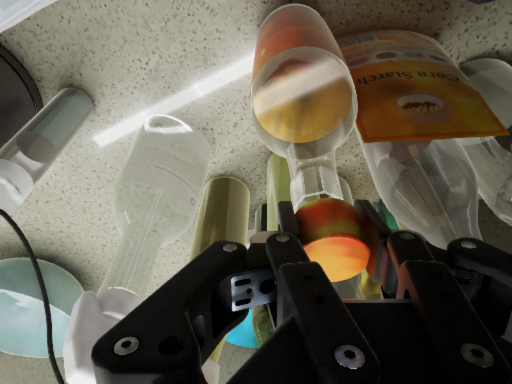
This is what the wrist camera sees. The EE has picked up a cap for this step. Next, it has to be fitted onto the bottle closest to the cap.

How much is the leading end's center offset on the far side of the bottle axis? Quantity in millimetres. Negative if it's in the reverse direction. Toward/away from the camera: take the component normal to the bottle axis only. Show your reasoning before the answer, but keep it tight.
Leading end at (324, 221), bottle at (319, 211)
Gap along the axis ≈ 4.8 mm
Pushed straight on, it lands at (323, 213)
Its miss has a component of 3.1 px to the far side
Scale that way ≈ 1.53 px/mm
Offset = 3.1 / 1.53 = 2.0 mm
Answer: 2.0
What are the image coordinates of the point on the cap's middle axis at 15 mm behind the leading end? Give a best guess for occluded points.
(329, 246)
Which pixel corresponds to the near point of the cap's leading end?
(321, 197)
